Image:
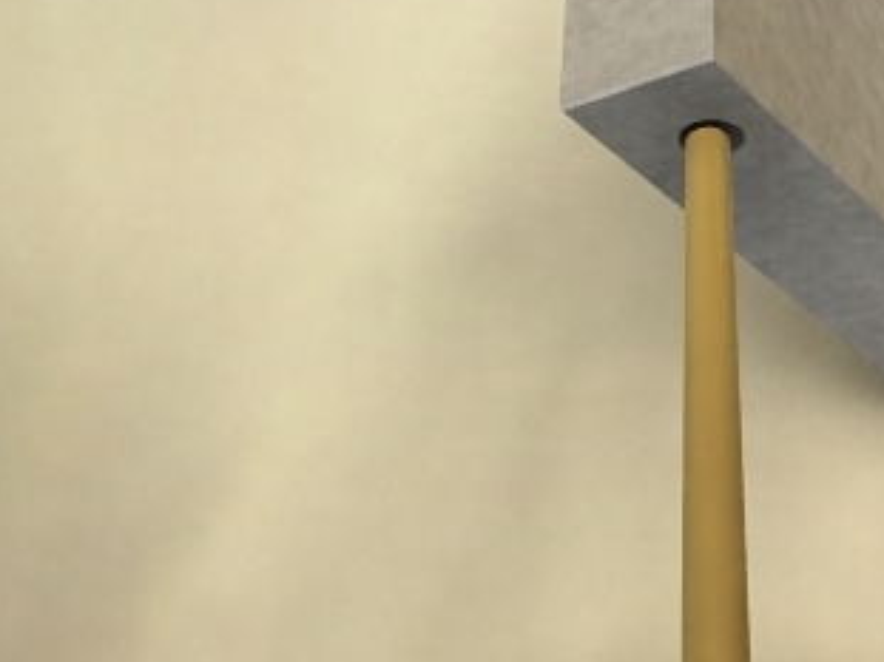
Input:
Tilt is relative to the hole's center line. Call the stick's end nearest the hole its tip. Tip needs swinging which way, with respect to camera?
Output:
Toward the camera.
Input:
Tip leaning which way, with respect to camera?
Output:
Away from the camera.
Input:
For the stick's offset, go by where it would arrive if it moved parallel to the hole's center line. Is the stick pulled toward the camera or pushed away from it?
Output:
pulled
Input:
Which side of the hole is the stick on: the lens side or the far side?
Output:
the lens side
